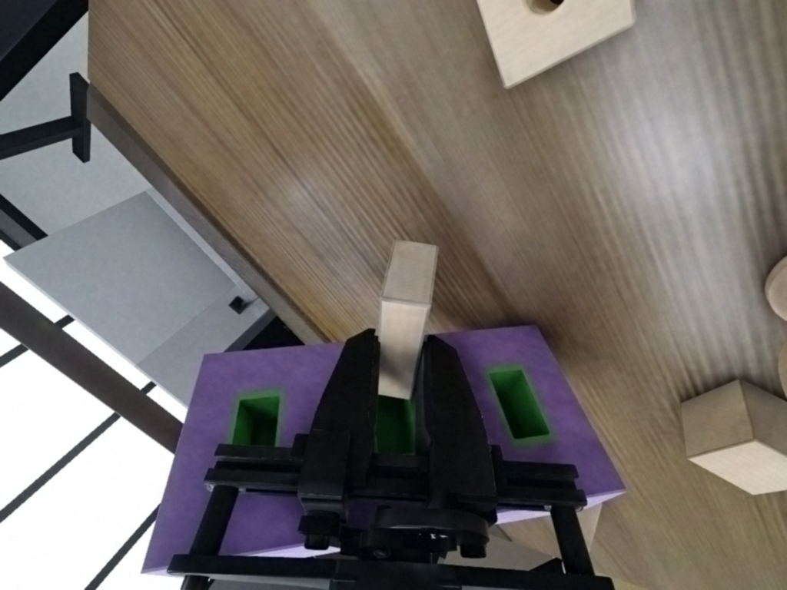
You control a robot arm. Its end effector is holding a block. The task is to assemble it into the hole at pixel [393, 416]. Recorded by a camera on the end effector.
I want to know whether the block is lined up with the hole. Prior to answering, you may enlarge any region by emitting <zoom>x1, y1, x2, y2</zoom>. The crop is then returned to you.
<zoom>210, 220, 520, 530</zoom>
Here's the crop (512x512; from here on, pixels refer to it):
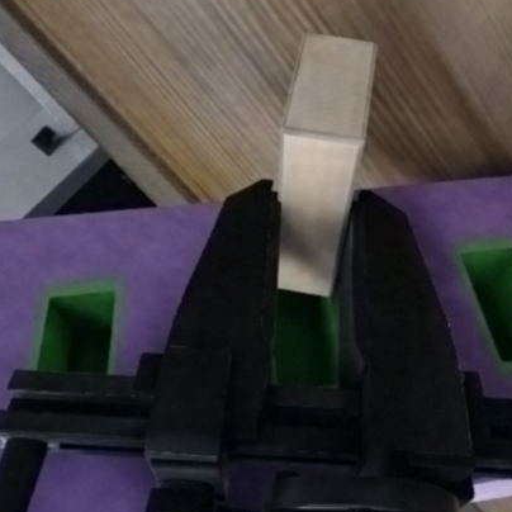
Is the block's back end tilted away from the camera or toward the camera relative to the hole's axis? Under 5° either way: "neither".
neither
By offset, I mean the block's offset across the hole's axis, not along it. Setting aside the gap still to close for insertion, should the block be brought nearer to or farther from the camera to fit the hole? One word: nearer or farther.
nearer
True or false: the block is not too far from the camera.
False
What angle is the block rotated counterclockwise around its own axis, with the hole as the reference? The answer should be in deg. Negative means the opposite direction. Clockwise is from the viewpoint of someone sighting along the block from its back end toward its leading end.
-17
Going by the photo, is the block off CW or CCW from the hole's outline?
It's off 17° CW.
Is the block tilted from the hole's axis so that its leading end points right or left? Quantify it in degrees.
0°
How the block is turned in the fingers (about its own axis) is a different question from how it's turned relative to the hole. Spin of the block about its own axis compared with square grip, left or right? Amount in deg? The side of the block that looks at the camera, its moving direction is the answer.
Left, 7°
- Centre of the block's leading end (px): (311, 244)
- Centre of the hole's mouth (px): (303, 325)
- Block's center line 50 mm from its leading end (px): (327, 120)
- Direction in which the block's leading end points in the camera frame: [-0.06, 0.68, 0.73]
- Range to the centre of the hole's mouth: 14.5 cm
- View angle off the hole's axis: 23°
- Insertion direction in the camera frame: [-0.05, 0.68, 0.73]
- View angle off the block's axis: 31°
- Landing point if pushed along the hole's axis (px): (310, 251)
